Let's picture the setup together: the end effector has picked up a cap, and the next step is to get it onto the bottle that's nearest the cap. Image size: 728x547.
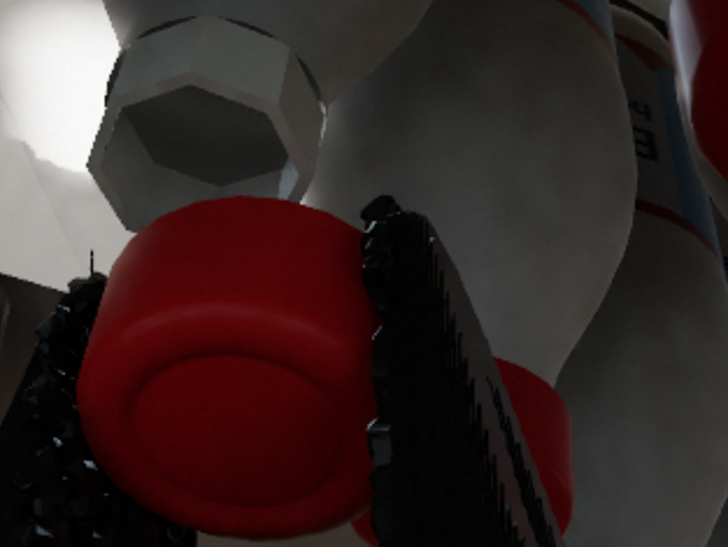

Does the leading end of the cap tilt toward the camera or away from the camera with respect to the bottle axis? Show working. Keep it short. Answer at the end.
If it were straight, the cap would be seen about 45° from end-on
It's seen about 41° from end-on
Its tail end leans 45 - 41 = 4° toward the camera, so its leading end points away from the camera
So: away
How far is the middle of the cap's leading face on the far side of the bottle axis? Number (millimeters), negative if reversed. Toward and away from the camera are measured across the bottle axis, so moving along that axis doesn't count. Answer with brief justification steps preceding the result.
Leading end at (258, 327), bottle at (197, 171)
Gap along the axis ≈ 19.7 mm
Pushed straight on, it lands at (283, 195)
Its miss has a component of 5.0 px away from the camera
Scale that way ≈ 7.56 px/mm
Offset = 5.0 / 7.56 = 0.7 mm
So: 0.7
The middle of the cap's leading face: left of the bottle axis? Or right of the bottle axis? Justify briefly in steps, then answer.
Leading end at (258, 327), bottle at (197, 171)
Gap along the axis ≈ 19.7 mm
Pushed straight on, it lands at (283, 195)
Its miss has a component of 89.3 px right
Scale that way ≈ 9.61 px/mm
Offset = 89.3 / 9.61 = 9.3 mm
So: right
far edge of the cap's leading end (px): (229, 432)
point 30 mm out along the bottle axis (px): (138, 380)
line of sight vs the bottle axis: 38°
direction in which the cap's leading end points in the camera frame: [0.20, -0.63, 0.75]
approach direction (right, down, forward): [0.20, -0.68, 0.70]
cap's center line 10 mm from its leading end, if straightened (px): (242, 407)
